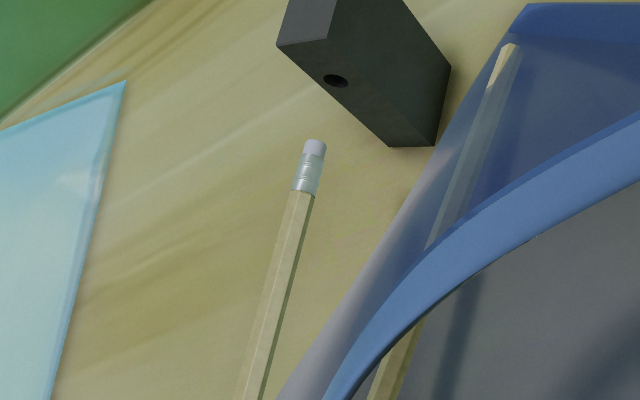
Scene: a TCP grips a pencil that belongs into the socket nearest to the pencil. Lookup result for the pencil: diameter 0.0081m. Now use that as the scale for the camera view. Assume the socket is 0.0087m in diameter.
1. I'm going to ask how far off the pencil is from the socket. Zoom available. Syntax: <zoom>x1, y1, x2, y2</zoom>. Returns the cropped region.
<zoom>230, 20, 460, 250</zoom>
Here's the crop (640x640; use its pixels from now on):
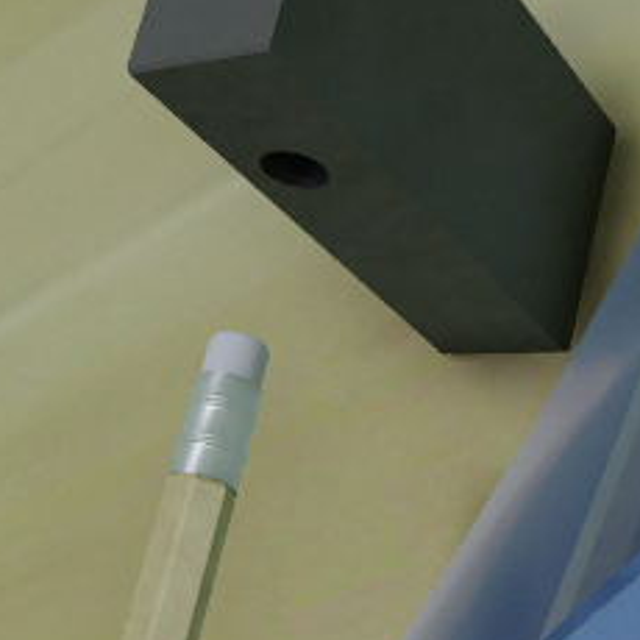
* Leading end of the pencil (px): (241, 342)
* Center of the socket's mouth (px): (294, 170)
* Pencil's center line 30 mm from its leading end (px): (174, 589)
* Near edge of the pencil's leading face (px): (244, 330)
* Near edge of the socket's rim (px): (298, 153)
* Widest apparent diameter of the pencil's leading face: 61 px
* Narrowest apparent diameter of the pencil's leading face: 25 px
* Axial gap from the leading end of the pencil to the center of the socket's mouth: 25 mm
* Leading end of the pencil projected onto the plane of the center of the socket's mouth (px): (294, 149)
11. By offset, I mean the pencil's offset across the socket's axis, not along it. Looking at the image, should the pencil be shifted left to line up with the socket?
No
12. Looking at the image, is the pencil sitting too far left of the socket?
Yes
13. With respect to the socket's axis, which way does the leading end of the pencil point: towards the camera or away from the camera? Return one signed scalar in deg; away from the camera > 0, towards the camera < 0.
4
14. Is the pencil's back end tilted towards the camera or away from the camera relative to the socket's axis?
Towards
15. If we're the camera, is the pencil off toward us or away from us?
toward us
